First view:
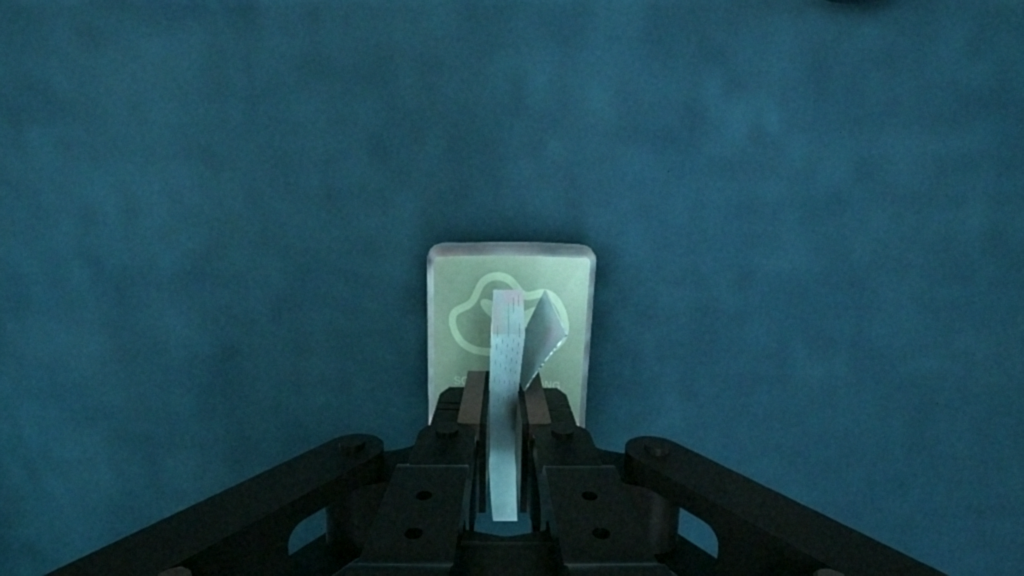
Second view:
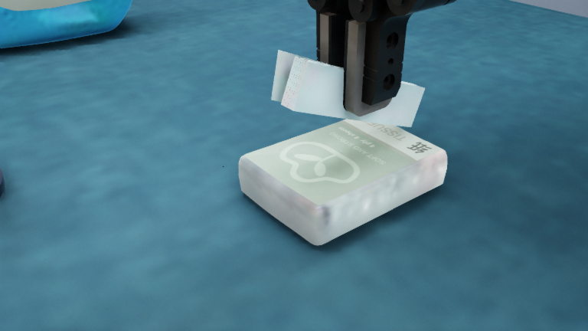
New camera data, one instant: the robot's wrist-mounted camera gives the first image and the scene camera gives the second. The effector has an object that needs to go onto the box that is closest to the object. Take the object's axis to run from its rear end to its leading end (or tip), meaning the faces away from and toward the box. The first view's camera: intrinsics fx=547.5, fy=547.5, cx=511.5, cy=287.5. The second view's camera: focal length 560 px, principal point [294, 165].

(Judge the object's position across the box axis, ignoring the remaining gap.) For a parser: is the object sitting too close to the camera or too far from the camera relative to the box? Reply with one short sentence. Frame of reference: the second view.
It is too far from the camera.
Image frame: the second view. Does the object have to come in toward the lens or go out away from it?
in
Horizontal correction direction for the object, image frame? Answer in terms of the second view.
left
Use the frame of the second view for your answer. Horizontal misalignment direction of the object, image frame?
right
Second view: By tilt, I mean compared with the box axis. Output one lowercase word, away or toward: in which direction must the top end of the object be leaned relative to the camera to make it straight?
toward
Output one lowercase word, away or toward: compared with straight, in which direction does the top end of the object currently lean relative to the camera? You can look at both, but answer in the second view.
away
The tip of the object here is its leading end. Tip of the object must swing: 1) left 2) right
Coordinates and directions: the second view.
2
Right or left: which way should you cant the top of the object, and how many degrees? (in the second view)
Left, 14.9 degrees
